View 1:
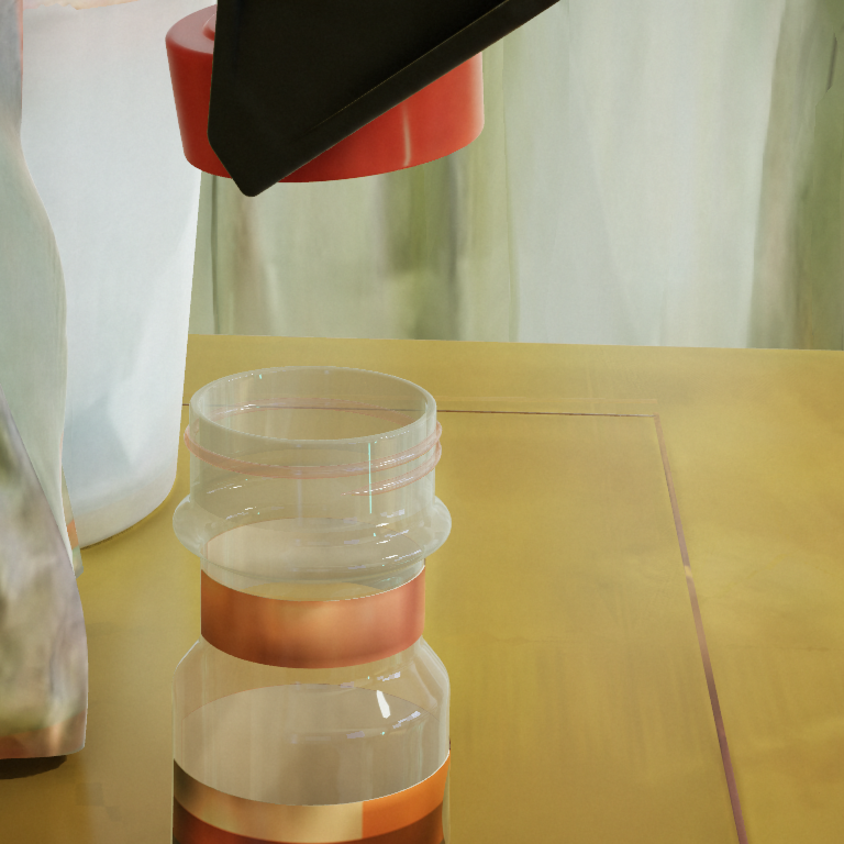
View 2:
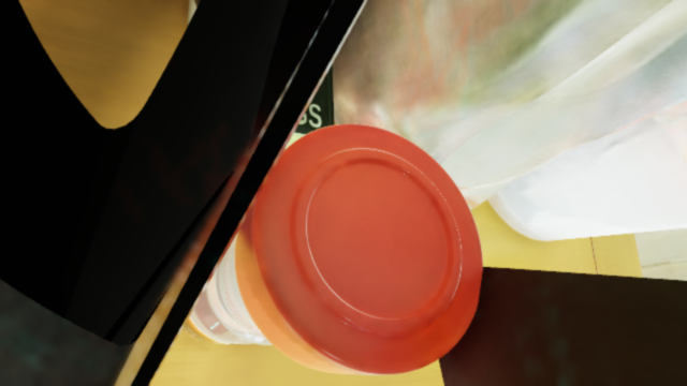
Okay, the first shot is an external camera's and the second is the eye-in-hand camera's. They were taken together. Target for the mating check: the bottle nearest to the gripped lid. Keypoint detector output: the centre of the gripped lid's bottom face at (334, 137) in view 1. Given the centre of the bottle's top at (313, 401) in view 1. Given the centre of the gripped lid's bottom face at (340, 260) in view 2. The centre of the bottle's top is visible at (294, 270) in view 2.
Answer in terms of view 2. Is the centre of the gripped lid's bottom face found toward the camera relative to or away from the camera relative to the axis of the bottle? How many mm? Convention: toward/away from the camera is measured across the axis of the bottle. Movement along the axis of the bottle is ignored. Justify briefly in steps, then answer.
View 2: leading end at (340, 260), bottle at (294, 270)
View 1: leading end at (334, 137), bottle at (313, 401)
Let g be the gap along the axis, d the offset away from view 2's camera, and s the offset downward in view 2
s ≈ 0.8 mm
In view 2 it looks 11.1 mm out along the axis: 0.4 g + 0.92 d - 0.01 s = 11.1
In view 1 it looks 44.6 mm out along the axis: 0.95 g + 0.3 d + 0.08 s = 44.6
Solving: g = 49.9 mm, d = -9.6 mm
Answer: toward, 9.6 mm

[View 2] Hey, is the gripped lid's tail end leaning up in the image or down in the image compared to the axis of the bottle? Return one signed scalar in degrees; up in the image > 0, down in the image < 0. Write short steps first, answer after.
Leading end at (340, 260)
20 mm back along its center line: (380, 236)
If it were straight, that would be at (386, 247)
The difference has a component of 12.0 px up in the image
At about 4.93 px/mm, that's 12.0 / 4.93 = 2.4 mm
Its tail end leans asin(2.4 / 20) = 7° that way, so its leading end points down in the image
Answer: 7

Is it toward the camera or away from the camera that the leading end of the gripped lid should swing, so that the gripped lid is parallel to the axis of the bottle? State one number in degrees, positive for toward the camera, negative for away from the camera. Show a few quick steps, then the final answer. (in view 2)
Leading end at (340, 260)
20 mm back along its center line: (380, 236)
If it were straight, that would be at (386, 247)
The difference has a component of 2.0 px toward the camera
At about 4.0 px/mm, that's 2.0 / 4.0 = 0.5 mm
Its tail end leans asin(0.5 / 20) = 1° that way, so its leading end points away from the camera
Answer: 1
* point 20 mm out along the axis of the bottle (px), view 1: (314, 293)
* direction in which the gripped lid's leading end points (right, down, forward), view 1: [0.09, 0.92, 0.37]
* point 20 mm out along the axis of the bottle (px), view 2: (319, 263)
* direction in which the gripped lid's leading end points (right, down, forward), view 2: [-0.42, 0.37, 0.83]
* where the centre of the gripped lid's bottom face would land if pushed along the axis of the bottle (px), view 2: (270, 279)
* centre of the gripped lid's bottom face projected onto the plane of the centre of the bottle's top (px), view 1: (331, 418)
